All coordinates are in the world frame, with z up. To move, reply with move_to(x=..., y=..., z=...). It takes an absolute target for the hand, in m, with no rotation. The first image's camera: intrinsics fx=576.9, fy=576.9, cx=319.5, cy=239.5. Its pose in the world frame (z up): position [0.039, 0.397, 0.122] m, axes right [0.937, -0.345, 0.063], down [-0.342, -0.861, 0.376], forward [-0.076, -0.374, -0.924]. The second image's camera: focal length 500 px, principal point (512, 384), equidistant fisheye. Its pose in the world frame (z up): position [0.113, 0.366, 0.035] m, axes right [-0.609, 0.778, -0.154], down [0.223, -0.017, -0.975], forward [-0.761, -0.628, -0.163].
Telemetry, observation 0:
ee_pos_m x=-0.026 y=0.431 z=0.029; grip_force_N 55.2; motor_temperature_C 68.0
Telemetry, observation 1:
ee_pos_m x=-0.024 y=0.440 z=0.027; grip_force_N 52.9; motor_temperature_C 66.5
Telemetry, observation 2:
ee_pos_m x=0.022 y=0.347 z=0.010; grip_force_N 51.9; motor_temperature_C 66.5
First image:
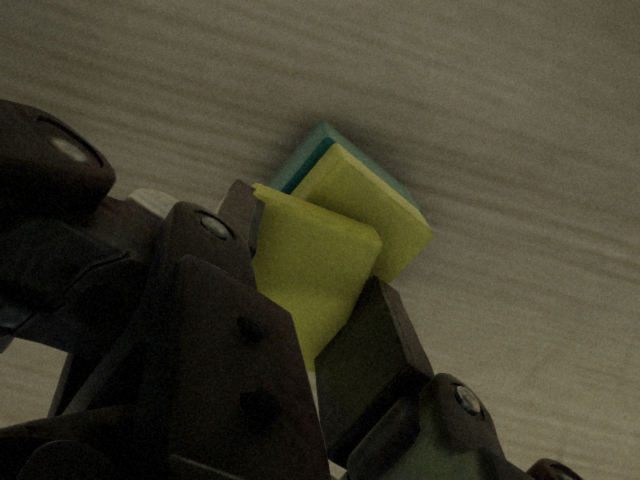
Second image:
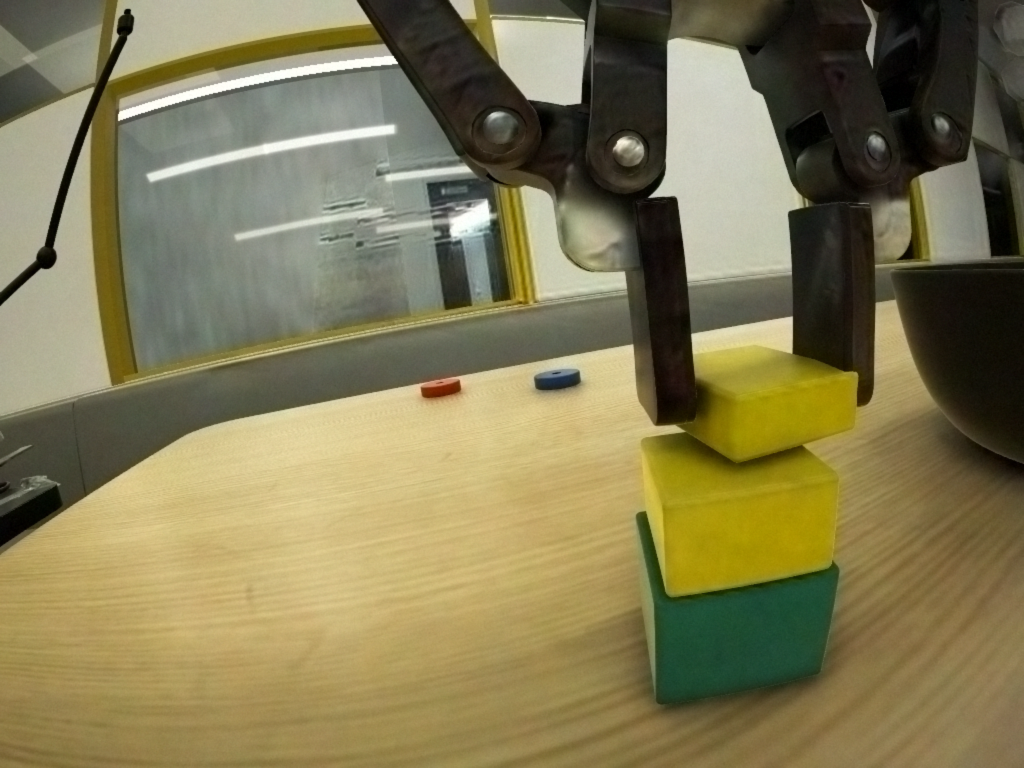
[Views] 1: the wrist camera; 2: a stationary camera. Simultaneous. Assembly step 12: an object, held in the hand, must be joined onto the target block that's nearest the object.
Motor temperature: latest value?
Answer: 66.5 C

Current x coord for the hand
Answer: 0.022

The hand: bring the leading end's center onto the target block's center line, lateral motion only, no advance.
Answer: move_to(x=0.034, y=0.346, z=0.010)

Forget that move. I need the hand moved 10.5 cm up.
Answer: move_to(x=0.022, y=0.347, z=0.115)
